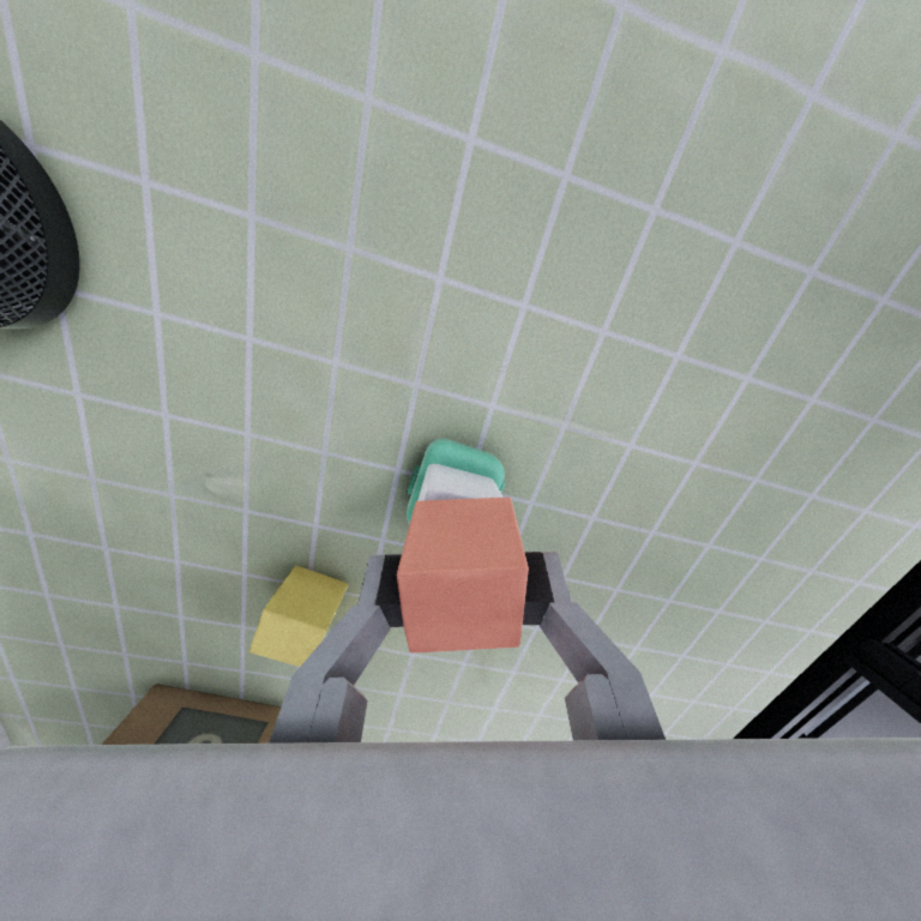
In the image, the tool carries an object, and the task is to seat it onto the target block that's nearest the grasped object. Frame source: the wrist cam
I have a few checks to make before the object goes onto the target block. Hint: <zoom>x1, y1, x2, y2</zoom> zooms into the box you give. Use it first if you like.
<zoom>350, 460, 580, 690</zoom>
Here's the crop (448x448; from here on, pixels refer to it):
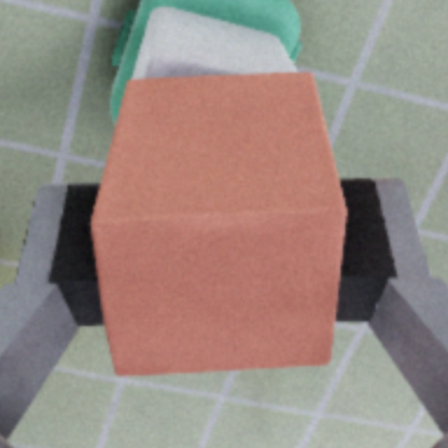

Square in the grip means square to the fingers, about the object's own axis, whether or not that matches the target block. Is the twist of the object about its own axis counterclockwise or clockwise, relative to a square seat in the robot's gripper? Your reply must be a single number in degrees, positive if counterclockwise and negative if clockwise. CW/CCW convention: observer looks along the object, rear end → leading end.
0

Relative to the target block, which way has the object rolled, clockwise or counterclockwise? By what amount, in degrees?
18° counterclockwise

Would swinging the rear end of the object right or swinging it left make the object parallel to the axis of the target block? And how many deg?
1° right

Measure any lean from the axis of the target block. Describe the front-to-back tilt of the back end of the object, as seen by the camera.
Leaning away from the camera

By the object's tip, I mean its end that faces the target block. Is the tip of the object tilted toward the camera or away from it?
toward

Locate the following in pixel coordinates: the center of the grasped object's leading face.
(222, 147)

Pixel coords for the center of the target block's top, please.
(212, 141)

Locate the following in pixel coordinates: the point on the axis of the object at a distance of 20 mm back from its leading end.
(224, 229)

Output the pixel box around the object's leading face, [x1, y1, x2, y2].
[127, 70, 313, 213]

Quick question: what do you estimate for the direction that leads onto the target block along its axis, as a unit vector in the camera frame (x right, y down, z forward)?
[-0.02, -0.37, 0.93]

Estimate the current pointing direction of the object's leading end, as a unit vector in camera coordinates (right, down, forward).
[-0.01, -0.46, 0.89]

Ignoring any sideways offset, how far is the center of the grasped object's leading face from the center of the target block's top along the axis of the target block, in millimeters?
2 mm

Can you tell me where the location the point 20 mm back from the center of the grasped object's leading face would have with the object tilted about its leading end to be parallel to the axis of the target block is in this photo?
(226, 220)

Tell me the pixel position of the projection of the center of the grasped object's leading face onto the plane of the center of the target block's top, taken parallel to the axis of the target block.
(221, 141)

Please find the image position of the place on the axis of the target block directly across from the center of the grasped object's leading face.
(212, 147)
